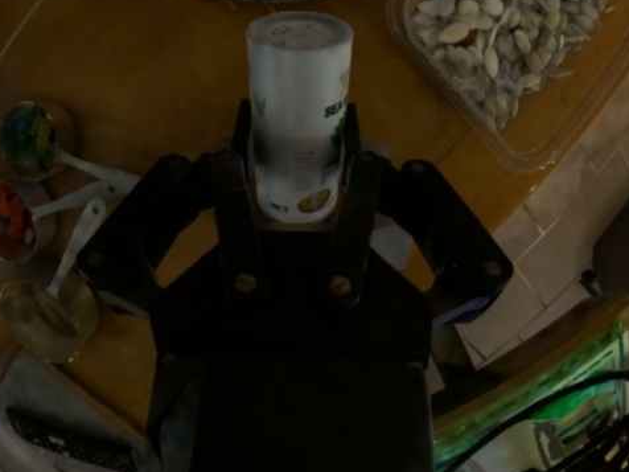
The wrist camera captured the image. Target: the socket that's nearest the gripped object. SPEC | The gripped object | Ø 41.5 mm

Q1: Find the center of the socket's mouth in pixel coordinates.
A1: [298, 192]

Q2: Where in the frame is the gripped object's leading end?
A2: [297, 196]

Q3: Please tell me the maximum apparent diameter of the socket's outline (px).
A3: 86 px

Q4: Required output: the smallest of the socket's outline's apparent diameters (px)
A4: 57 px

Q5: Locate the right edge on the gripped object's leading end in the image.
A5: [337, 197]

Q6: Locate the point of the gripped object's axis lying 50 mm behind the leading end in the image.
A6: [298, 116]

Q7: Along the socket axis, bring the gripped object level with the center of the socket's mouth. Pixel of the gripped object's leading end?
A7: [297, 199]

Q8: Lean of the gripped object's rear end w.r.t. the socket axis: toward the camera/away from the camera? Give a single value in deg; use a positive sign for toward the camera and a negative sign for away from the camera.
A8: 4

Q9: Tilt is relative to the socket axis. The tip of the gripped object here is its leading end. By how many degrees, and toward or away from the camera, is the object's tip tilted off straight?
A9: 4 degrees, away from the camera.

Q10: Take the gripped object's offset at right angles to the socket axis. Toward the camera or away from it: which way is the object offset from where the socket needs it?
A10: Toward

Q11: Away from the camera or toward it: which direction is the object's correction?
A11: Away from the camera.
